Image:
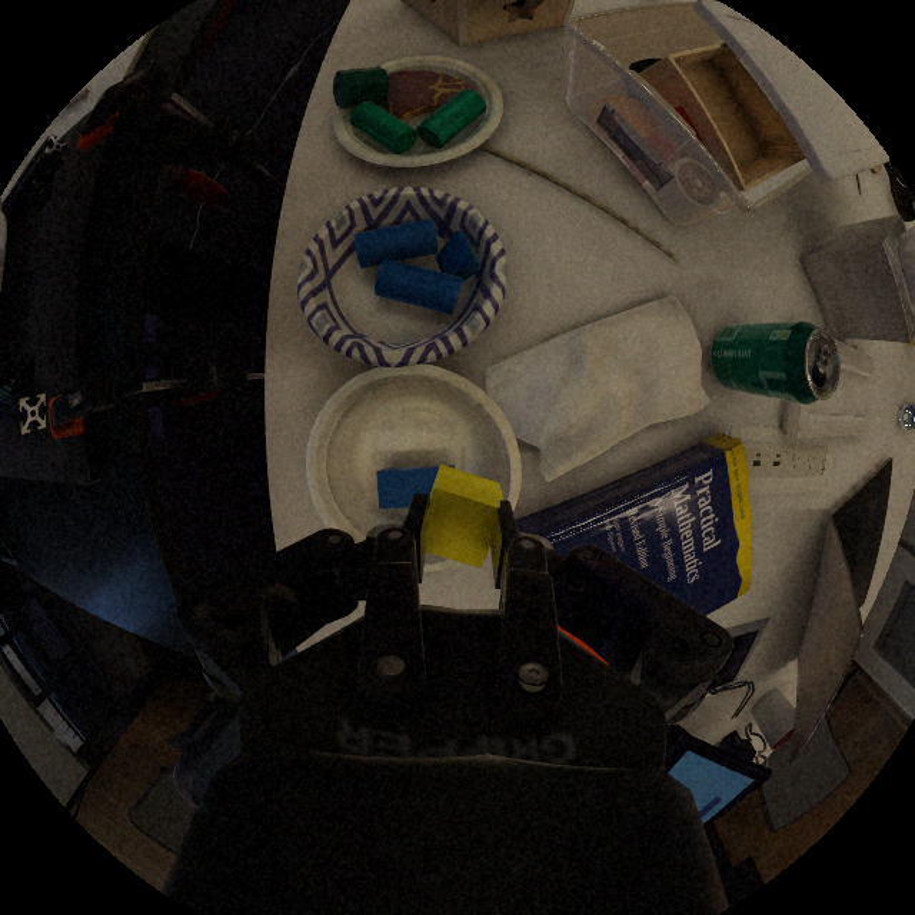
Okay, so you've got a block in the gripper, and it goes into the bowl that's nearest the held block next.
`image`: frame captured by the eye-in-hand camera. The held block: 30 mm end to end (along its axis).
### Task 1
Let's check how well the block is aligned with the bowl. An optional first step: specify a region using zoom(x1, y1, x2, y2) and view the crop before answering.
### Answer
zoom(200, 210, 720, 730)
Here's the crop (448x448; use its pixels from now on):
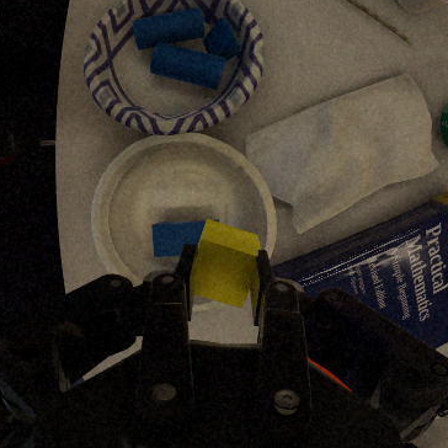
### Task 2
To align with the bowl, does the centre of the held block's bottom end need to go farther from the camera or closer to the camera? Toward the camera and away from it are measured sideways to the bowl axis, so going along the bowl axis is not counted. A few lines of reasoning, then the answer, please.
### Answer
Leading end at [224, 250], bowl at [180, 230]
Gap along the axis ≈ 72.8 mm
Pushed straight in, it lands at [224, 216]
Its miss has a component of 24.5 px closer to the camera
Scale that way ≈ 1.21 px/mm
Offset = 24.5 / 1.21 = 20.2 mm
Answer: Farther
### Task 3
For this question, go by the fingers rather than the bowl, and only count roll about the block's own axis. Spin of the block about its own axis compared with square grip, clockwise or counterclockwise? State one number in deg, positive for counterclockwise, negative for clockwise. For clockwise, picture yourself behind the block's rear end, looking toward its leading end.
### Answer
-15
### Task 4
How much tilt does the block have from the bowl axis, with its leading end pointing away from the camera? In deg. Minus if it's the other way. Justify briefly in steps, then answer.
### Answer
If it were straight, the block would be seen about 22° from end-on
It's seen about 24° from end-on
Its rear end leans 24 - 22 = 2° farther from the camera, so its leading end points closer to the camera
Answer: -2
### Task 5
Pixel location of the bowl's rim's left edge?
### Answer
[99, 209]
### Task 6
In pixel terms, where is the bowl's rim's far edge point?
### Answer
[164, 302]
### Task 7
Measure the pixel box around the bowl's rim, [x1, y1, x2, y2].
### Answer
[100, 142, 267, 304]
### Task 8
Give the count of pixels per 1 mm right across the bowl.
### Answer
1.2
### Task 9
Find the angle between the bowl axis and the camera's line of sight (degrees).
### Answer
20
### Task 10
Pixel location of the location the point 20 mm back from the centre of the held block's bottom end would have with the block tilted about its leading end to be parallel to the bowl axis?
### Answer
[223, 264]
